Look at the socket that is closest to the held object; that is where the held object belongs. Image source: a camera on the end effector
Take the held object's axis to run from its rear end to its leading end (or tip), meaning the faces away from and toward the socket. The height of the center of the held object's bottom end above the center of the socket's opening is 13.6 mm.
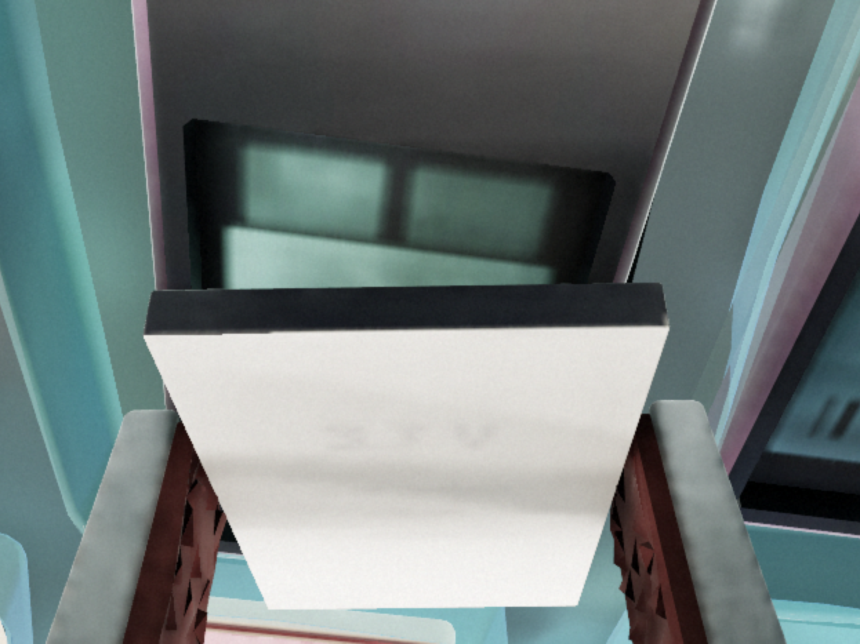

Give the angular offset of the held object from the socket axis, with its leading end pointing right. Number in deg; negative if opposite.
-5
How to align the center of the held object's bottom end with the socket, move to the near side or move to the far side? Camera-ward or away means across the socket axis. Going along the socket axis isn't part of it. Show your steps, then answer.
Leading end at (416, 467), socket at (374, 388)
Gap along the axis ≈ 13.6 mm
Pushed straight in, it lands at (423, 379)
Its miss has a component of 14.4 px to the near side
Scale that way ≈ 5.9 px/mm
Offset = 14.4 / 5.9 = 2.4 mm
=> Far side
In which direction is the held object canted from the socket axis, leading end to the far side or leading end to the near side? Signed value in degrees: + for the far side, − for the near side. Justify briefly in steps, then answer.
If it were straight, the held object would be seen about 50° from end-on
It's seen about 64° from end-on
Its rear end leans 64 - 50 = 14° to the far side, so its leading end points to the near side
=> -14
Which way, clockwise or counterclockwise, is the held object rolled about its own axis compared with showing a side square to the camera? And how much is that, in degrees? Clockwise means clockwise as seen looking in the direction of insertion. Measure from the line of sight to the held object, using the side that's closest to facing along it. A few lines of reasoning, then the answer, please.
Across its leading end, its midline runs from (226, 469) to (607, 464)
Square to the camera, that would run from (225, 467) to (606, 466)
So it's rolled about 1° counterclockwise
=> 1 degree counterclockwise
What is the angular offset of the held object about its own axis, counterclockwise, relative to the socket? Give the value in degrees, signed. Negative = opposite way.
7
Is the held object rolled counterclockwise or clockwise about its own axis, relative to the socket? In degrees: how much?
7 degrees counterclockwise
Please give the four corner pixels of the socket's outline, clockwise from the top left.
(180, 112), (624, 171), (504, 574), (201, 539)
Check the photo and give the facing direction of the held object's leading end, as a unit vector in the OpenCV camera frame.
[-0.01, -0.82, 0.57]
